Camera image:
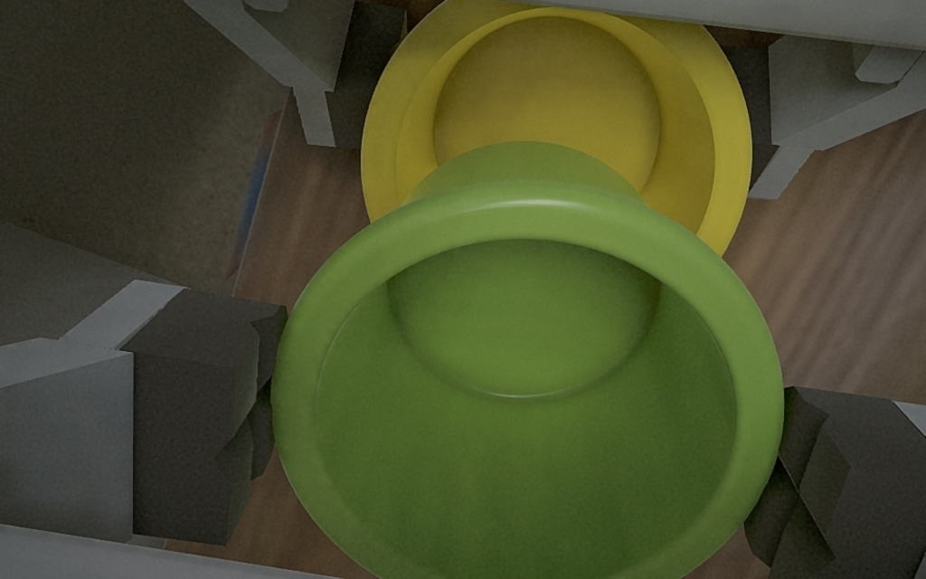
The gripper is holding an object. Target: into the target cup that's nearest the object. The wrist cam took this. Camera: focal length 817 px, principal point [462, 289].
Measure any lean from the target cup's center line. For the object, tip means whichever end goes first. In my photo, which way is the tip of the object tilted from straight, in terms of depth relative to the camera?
Toward the camera

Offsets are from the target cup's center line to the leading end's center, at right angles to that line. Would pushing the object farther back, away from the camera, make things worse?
Yes

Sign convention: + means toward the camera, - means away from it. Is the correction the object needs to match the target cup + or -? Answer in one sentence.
The correction is +.

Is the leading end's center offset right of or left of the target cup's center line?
left

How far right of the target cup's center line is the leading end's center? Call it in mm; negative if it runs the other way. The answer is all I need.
-5.3

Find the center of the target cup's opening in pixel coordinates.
[553, 175]

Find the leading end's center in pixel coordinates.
[522, 279]

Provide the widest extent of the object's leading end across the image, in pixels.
285

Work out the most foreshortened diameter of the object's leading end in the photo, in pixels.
259

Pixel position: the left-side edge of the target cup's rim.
[396, 188]

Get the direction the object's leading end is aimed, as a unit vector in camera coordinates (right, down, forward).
[0.07, -0.43, 0.90]

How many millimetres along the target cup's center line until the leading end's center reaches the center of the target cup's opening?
Unclear from nearly end-on: about 0 to 8 mm. A side view would help.

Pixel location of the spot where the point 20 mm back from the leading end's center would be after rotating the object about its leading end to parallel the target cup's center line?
[522, 335]

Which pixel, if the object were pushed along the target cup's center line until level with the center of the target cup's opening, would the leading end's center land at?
[522, 266]

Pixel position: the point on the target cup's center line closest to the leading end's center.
[555, 184]
